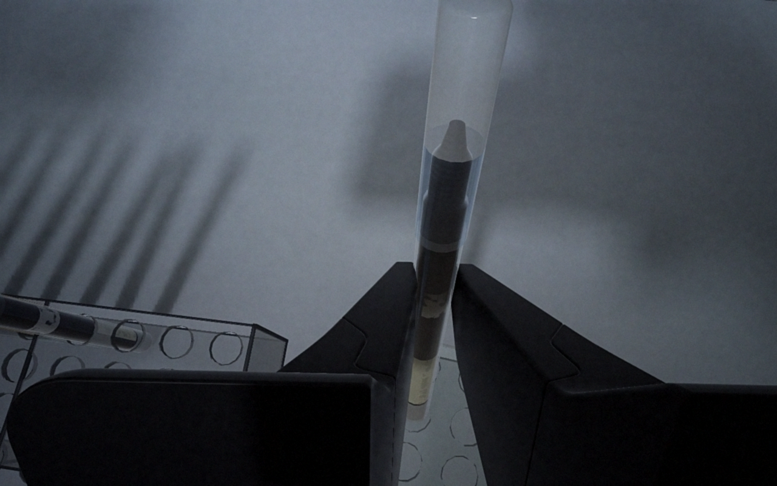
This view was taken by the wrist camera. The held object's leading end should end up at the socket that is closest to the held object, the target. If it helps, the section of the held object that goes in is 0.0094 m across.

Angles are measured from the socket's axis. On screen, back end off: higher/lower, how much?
Higher, 23°

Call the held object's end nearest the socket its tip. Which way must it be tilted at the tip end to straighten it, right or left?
right

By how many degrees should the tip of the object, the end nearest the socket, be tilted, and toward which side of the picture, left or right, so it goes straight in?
5° to the right

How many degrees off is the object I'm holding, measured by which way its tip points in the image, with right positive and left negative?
-5°

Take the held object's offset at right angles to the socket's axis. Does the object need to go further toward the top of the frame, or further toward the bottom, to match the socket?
Further toward the bottom

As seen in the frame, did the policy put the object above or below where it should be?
Above
